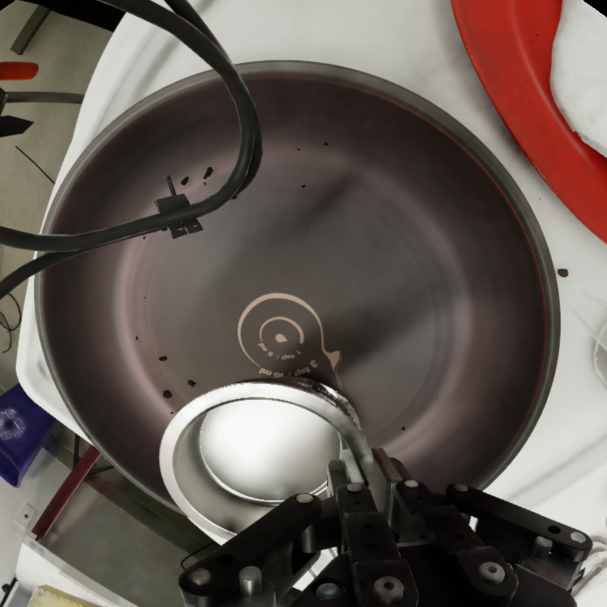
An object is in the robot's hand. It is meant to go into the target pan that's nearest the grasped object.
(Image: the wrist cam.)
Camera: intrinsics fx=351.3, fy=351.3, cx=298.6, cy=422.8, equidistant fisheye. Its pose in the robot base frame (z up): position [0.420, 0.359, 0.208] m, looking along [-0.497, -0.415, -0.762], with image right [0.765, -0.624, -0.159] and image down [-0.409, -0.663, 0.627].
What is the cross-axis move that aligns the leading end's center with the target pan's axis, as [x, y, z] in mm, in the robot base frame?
[9.3, 24.4, 0.0]
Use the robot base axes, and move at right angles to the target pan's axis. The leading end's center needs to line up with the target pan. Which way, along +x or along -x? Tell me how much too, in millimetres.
9.3 mm +x
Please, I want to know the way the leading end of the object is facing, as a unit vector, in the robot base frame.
[-0.18, -0.01, -0.98]
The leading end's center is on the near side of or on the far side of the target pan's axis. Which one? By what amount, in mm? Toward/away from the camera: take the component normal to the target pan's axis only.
20.6 mm to the far side
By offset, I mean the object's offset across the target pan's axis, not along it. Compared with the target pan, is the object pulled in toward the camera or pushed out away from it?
Pushed out
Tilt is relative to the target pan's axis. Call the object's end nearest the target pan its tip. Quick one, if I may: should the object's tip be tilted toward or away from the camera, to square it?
Toward
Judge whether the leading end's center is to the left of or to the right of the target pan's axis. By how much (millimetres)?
16.0 mm right
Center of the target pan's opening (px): [259, 387]
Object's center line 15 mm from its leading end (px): [266, 468]
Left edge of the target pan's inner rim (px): [39, 306]
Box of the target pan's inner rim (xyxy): [41, 74, 549, 544]
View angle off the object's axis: 38 deg
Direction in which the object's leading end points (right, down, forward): [0.03, -0.54, 0.84]
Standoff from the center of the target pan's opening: 19.6 mm
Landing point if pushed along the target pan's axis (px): [277, 425]
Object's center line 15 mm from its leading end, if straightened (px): [262, 470]
